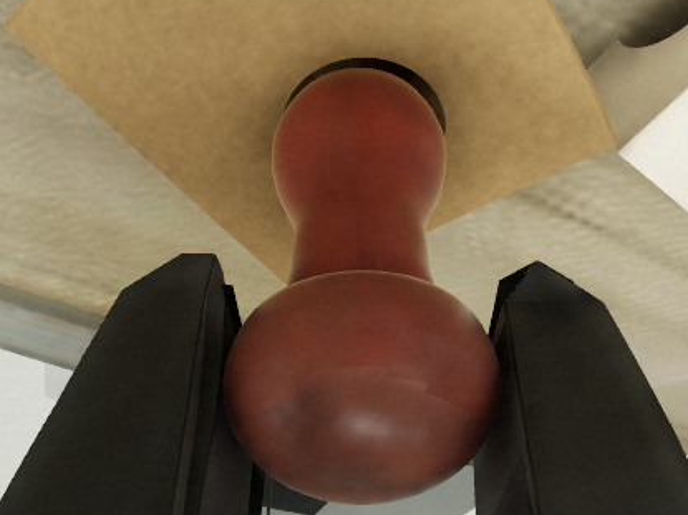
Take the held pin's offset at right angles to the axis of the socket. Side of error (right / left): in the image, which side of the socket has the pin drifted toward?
Left
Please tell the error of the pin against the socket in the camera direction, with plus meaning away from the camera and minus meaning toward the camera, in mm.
-1.7 mm
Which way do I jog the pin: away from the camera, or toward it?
away
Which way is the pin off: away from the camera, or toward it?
toward
